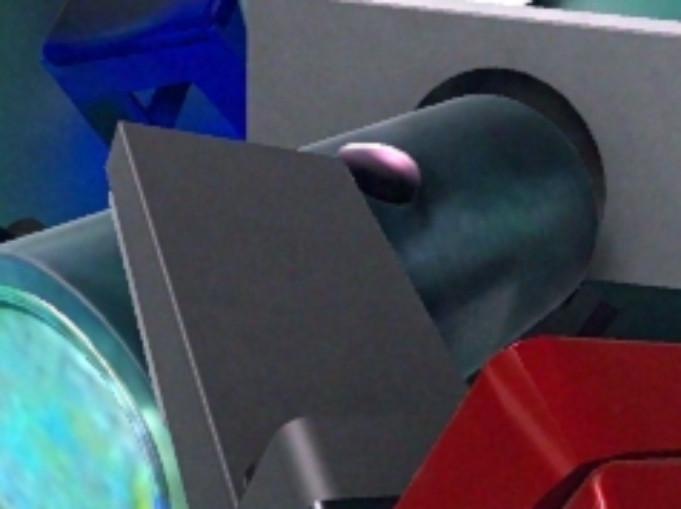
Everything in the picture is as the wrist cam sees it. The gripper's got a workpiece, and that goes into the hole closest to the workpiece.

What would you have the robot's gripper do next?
Tilt the workpiece's rear end 3° toward the top of the picture and 4° nearer to the camera, pivoting on its leading end. Move the workpiece 4 mm toward the top of the picture. Then push it straight in.
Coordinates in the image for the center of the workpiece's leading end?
(493, 209)
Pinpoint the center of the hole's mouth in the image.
(494, 187)
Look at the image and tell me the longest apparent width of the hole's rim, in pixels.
234
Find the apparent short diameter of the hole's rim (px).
207
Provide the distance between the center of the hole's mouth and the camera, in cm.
20.4 cm
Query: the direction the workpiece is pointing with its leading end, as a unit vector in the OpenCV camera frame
[0.50, -0.33, 0.80]
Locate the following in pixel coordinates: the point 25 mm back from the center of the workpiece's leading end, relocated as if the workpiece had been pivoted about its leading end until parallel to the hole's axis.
(434, 233)
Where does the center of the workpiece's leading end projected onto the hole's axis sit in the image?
(486, 189)
